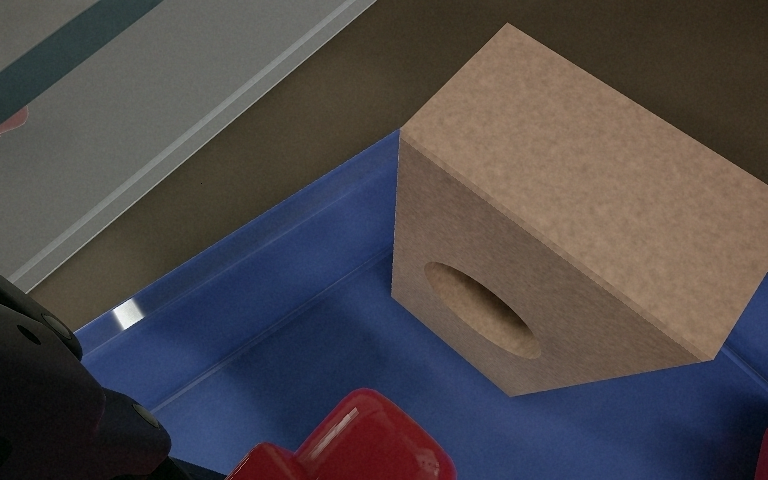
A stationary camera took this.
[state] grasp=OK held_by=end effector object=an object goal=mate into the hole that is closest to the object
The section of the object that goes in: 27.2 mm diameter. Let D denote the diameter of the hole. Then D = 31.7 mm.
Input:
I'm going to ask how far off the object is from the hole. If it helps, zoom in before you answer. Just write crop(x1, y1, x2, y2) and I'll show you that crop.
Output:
crop(250, 90, 640, 480)
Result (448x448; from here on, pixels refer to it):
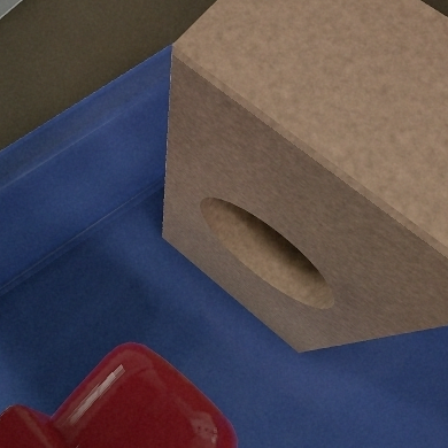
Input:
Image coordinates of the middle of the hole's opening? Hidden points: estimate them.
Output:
[262, 253]
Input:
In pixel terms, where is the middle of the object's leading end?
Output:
[187, 382]
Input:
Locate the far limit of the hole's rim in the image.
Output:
[251, 270]
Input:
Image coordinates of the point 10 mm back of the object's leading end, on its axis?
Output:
[148, 431]
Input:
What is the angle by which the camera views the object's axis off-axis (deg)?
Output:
87 deg
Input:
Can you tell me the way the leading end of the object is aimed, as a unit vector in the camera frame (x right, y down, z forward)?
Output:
[0.65, -0.70, 0.29]
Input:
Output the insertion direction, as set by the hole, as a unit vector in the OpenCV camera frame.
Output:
[0.66, -0.71, 0.27]
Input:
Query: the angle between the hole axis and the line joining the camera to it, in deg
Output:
74 deg
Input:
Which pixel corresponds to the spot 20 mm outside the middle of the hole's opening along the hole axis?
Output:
[198, 333]
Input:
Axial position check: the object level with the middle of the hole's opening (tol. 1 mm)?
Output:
no
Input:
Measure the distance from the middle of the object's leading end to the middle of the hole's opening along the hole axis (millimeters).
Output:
28 mm
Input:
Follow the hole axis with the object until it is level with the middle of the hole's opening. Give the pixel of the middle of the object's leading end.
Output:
[285, 258]
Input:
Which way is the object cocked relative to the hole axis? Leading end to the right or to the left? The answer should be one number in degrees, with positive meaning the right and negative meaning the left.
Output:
0
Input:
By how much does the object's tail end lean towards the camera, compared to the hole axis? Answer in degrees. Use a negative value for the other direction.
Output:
+2
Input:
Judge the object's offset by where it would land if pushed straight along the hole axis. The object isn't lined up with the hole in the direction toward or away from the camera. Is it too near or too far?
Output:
Too near
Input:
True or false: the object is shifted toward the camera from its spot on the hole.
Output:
True
